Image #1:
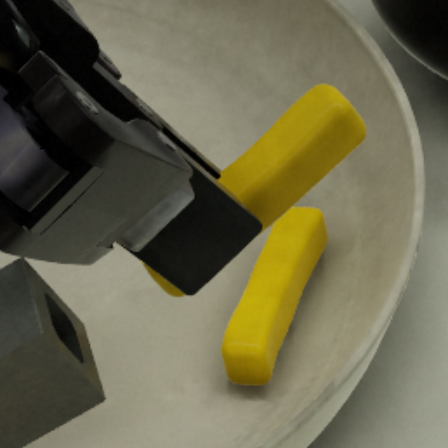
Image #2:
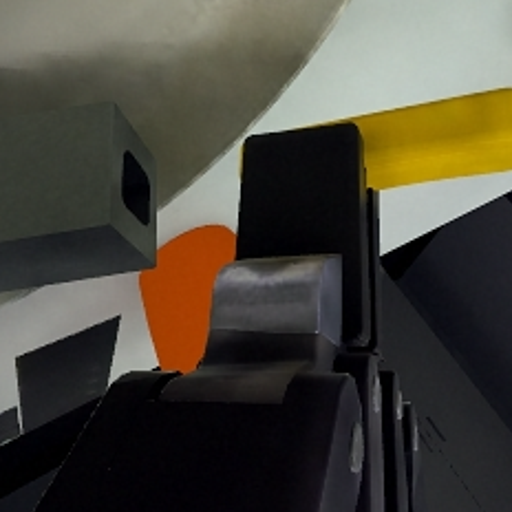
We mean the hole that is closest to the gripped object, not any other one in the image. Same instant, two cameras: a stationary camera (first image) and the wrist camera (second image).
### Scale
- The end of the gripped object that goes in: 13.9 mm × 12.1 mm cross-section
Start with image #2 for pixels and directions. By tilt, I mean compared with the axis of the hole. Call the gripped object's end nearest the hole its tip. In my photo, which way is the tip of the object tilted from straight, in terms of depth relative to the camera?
Away from the camera
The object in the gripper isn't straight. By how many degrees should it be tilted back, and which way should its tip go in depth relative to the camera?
11.8°, tip toward the camera
